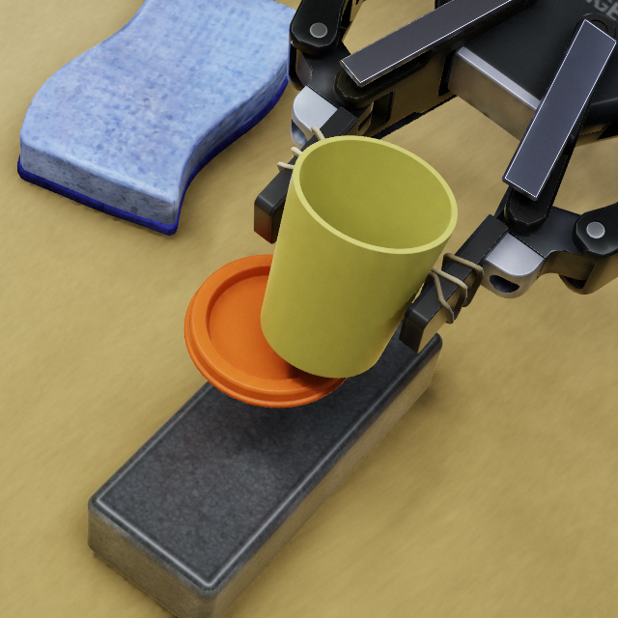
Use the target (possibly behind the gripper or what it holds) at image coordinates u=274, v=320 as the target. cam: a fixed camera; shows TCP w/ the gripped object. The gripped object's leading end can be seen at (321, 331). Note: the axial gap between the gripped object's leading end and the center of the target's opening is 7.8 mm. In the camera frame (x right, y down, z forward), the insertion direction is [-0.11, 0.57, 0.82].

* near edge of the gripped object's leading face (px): (314, 376)
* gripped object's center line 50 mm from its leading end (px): (371, 203)
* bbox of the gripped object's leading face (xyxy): [259, 285, 382, 379]
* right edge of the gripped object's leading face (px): (382, 348)
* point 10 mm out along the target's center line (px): (278, 301)
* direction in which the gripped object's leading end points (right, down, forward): [-0.26, 0.68, 0.68]

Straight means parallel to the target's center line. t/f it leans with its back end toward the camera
false

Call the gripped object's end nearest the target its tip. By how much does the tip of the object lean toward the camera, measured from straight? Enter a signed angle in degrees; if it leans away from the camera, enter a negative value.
11°

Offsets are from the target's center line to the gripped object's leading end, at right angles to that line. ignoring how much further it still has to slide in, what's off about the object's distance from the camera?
it's too close

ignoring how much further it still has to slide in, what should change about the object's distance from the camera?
make it farther

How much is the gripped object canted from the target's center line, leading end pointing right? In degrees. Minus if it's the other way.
-7

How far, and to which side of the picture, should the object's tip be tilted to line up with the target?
7° to the right

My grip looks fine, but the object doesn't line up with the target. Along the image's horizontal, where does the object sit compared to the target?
To the right of it.
